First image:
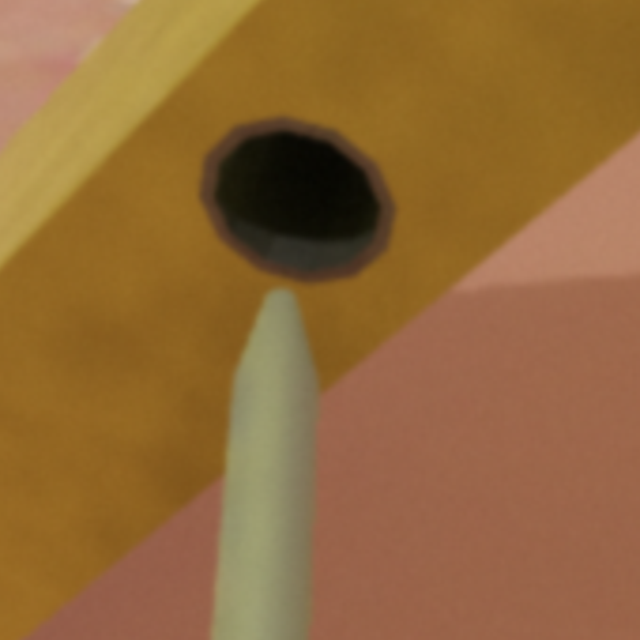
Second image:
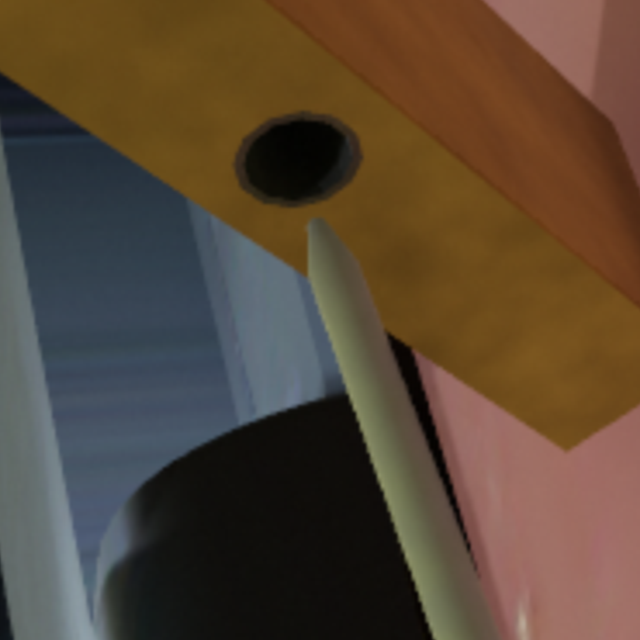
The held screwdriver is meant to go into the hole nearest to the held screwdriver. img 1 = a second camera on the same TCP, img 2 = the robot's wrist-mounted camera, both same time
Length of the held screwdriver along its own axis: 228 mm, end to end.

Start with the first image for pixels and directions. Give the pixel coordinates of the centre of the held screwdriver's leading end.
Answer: (281, 301)
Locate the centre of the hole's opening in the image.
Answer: (296, 202)
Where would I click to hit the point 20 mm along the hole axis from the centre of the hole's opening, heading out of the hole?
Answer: (187, 447)
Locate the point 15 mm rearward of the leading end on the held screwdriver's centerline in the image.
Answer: (268, 495)
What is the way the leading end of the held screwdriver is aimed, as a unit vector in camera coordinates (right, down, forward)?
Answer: [0.04, -0.61, 0.79]
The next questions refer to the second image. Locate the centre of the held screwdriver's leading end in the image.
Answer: (317, 225)
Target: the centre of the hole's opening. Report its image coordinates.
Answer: (298, 160)
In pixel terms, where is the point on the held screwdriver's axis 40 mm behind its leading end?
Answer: (432, 543)
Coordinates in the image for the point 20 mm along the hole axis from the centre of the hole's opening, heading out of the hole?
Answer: (350, 340)
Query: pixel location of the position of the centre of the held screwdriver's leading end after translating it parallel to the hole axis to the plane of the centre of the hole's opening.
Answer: (294, 145)
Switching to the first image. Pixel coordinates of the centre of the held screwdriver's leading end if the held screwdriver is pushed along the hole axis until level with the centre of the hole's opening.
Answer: (325, 197)
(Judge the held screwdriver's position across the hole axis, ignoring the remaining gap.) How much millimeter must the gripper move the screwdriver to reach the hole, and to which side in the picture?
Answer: 1.3 mm to the left
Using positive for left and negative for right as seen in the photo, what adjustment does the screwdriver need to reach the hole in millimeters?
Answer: +1.3 mm
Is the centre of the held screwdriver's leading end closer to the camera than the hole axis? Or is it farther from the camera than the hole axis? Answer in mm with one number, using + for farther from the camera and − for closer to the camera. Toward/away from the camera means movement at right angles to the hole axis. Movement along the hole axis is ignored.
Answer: -1.2
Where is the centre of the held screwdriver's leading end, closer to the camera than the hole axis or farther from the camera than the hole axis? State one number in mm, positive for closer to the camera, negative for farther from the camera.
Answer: 1.2
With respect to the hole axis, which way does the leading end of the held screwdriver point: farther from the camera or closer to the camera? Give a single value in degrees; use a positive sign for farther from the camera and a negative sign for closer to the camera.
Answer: 7
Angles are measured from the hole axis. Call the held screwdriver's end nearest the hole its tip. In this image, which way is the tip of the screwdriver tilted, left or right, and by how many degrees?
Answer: Left, 11 degrees
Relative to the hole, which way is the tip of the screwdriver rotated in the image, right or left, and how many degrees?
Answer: Left, 11 degrees
